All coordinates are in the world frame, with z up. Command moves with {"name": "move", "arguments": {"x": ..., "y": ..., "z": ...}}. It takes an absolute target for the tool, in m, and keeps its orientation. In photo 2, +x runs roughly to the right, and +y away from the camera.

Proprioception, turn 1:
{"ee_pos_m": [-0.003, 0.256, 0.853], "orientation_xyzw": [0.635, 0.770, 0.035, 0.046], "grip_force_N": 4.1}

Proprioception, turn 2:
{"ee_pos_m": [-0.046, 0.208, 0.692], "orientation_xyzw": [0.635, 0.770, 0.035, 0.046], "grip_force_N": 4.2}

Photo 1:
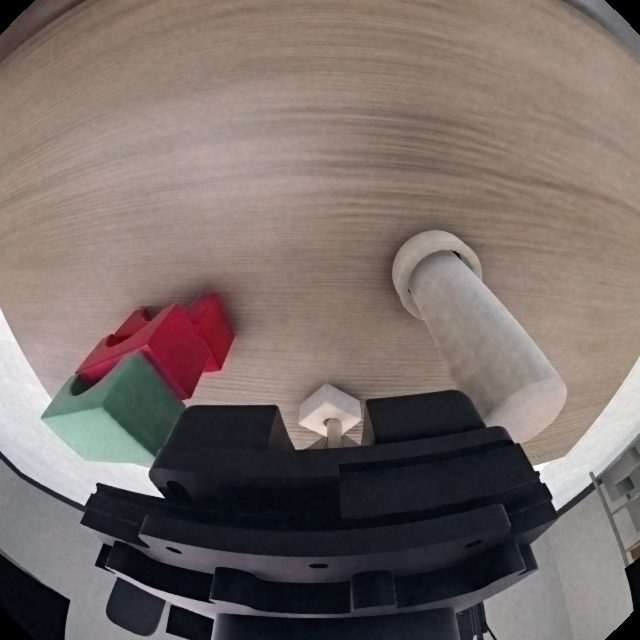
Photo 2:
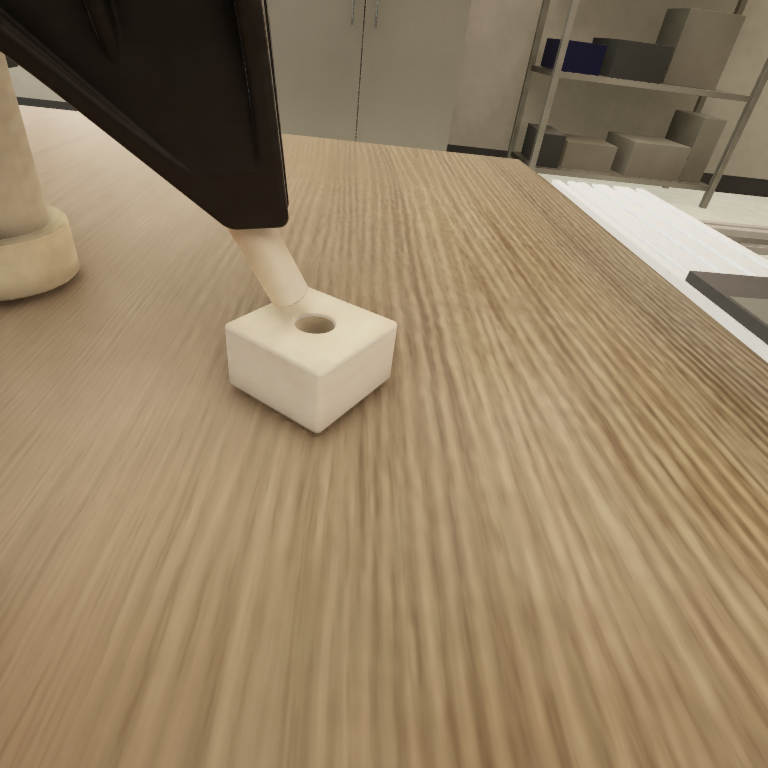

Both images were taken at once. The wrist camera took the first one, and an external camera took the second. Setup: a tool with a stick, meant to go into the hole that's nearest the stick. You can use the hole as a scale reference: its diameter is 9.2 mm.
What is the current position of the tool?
[-0.046, 0.208, 0.692]

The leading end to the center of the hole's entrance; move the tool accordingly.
{"name": "move", "arguments": {"x": -0.040, "y": 0.207, "z": 0.687}}
